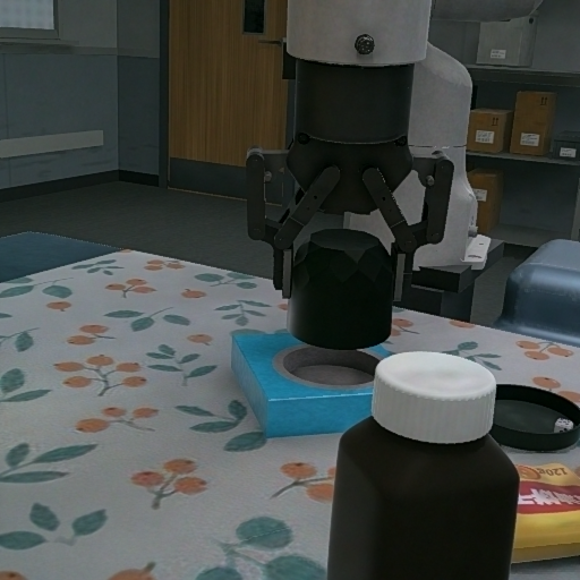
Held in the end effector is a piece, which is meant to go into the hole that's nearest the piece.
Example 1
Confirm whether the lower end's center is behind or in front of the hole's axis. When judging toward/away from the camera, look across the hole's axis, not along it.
in front
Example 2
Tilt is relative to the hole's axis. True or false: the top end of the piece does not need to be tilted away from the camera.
False
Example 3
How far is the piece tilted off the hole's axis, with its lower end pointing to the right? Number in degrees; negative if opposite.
0
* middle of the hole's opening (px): x=333, y=364
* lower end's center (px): x=338, y=326
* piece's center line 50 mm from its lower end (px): x=342, y=262
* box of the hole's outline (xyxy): [282, 346, 384, 385]
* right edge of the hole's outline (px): x=384, y=368
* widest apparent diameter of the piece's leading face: 105 px
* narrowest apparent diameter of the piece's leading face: 43 px
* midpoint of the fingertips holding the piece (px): x=340, y=295
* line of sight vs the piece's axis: 66°
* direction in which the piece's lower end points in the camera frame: [-0.04, 0.93, 0.37]
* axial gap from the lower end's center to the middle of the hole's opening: 35.4 mm
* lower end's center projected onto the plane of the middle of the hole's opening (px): x=335, y=371
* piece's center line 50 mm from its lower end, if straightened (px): x=343, y=260
